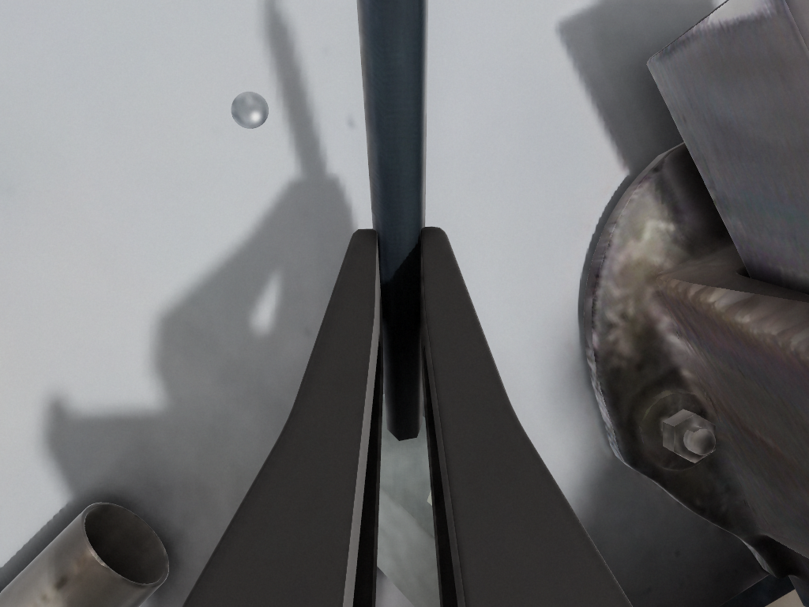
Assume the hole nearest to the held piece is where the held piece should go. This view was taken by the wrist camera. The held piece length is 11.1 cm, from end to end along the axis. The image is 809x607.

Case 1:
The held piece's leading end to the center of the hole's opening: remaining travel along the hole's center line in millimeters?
8.8 mm
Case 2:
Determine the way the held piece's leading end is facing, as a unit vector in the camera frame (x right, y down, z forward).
[0.02, 0.67, 0.74]
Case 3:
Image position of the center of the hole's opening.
[448, 497]
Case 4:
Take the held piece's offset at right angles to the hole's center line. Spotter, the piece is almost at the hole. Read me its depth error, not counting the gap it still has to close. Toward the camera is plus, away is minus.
-11.1 mm
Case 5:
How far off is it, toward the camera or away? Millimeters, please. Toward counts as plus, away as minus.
-11.1 mm
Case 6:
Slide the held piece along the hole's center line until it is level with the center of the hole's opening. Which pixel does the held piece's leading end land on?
[405, 454]
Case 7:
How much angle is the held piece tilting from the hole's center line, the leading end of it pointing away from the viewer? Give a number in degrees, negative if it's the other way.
13
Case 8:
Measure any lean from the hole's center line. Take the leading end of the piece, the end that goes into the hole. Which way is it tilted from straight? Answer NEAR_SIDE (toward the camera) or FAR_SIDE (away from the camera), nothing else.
FAR_SIDE
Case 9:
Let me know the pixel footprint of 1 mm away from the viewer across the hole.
4.1
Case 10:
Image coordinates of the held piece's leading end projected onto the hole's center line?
[448, 468]
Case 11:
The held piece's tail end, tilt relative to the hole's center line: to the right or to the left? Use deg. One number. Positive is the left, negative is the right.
-1
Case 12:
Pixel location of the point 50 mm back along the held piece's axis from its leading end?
[399, 250]
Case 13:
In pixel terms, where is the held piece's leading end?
[404, 426]
